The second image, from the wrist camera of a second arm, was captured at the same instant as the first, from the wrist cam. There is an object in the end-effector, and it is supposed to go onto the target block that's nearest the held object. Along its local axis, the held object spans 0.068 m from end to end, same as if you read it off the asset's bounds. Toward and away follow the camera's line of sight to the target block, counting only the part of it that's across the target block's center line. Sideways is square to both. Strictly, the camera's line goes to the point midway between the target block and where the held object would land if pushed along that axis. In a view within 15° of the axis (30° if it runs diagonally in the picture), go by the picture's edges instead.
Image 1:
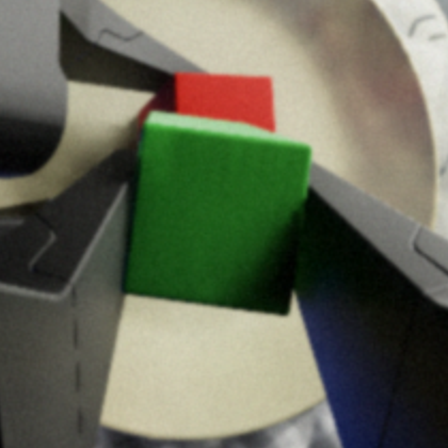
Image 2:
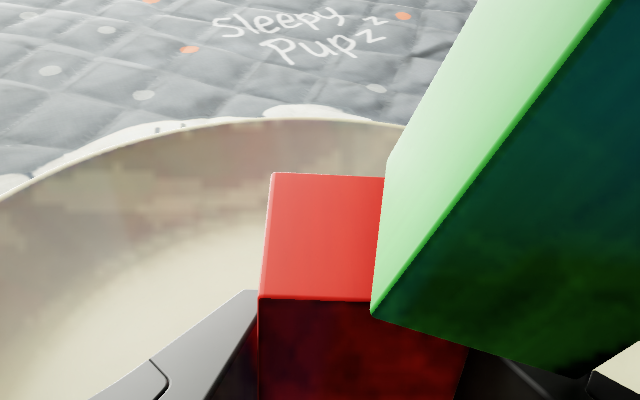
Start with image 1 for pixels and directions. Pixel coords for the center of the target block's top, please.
(227, 124)
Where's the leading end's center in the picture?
(191, 166)
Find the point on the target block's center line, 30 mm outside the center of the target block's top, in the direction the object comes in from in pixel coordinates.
(266, 103)
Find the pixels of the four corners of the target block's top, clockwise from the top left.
(173, 71), (273, 75), (280, 178), (176, 178)
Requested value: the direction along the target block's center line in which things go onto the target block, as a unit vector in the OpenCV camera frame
[-0.20, 0.21, 0.96]
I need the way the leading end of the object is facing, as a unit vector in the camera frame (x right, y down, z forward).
[0.02, -0.02, 1.00]
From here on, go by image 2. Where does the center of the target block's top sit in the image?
(364, 228)
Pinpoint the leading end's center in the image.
(472, 261)
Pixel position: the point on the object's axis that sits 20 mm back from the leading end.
(558, 166)
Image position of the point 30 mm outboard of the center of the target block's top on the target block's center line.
(390, 52)
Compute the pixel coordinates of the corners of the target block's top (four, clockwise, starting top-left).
(270, 167), (446, 176), (486, 308), (255, 298)
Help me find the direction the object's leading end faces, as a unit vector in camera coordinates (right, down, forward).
[-0.30, 0.61, 0.73]
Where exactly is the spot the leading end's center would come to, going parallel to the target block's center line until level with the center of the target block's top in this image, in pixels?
(463, 292)
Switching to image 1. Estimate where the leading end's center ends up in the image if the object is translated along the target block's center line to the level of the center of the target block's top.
(186, 169)
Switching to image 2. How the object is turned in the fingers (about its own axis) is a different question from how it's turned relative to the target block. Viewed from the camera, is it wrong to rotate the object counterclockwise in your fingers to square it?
No
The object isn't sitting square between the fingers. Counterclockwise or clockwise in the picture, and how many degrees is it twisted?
Clockwise, 6°
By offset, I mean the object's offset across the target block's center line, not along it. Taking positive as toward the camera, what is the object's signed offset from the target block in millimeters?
+9.2 mm
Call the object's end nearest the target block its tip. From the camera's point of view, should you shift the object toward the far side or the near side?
The far side
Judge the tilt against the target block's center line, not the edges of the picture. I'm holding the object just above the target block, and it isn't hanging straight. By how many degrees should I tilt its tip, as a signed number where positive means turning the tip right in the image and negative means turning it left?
16°
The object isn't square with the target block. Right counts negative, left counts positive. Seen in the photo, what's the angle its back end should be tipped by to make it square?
16°
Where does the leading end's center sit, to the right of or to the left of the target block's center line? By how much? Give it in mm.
16.4 mm right
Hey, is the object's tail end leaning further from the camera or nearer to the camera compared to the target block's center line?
Nearer
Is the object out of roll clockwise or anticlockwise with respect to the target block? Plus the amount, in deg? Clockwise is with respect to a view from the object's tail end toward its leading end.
7 degrees clockwise
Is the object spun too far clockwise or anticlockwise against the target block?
clockwise
